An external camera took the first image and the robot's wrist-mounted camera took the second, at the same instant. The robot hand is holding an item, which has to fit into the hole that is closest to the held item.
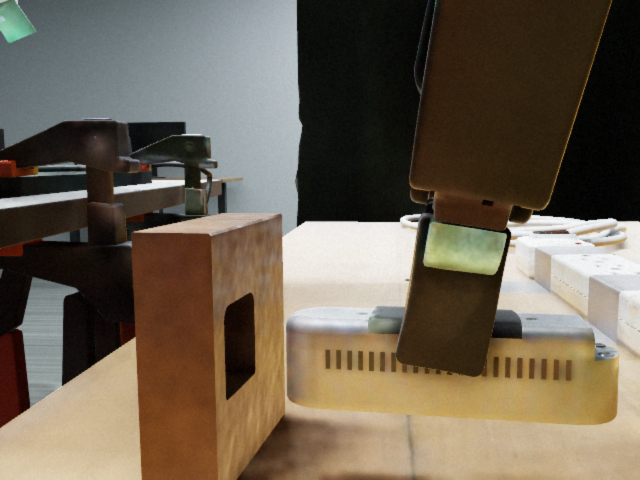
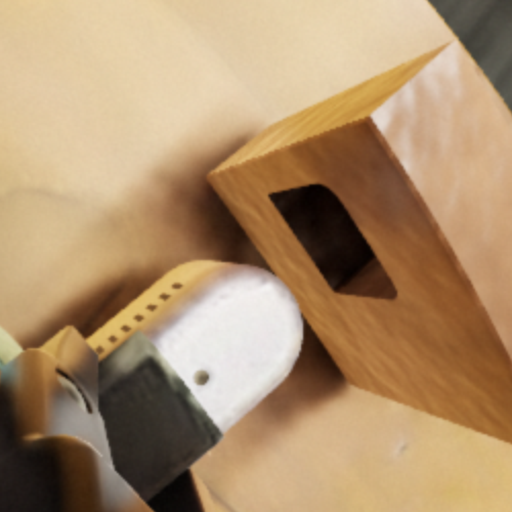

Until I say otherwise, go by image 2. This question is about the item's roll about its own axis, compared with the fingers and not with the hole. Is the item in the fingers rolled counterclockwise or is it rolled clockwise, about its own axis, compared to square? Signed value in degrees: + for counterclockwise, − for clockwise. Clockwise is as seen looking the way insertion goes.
-3

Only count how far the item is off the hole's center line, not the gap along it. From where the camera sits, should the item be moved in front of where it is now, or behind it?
in front

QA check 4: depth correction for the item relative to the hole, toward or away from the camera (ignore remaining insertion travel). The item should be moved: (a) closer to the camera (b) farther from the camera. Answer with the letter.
a

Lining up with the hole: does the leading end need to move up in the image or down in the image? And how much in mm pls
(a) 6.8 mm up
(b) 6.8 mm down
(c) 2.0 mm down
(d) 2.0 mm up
c

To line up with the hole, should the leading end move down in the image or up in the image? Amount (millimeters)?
2.0 mm down

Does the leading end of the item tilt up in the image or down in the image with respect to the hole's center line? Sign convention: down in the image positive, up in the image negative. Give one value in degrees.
-1
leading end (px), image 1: (287, 354)
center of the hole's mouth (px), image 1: (240, 342)
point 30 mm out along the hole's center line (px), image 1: (342, 348)
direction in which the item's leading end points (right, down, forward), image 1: [-0.98, -0.01, 0.20]
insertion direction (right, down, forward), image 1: [-0.98, -0.02, 0.22]
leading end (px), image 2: (267, 286)
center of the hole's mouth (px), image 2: (331, 243)
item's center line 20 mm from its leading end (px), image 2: (186, 357)
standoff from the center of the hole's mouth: 14.4 mm
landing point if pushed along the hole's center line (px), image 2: (322, 237)
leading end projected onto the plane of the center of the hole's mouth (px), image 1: (239, 351)

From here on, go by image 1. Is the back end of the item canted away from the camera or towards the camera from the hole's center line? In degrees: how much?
1° away

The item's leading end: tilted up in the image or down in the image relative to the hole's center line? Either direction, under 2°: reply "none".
none

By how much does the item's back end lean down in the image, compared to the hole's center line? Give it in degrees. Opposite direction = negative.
-1
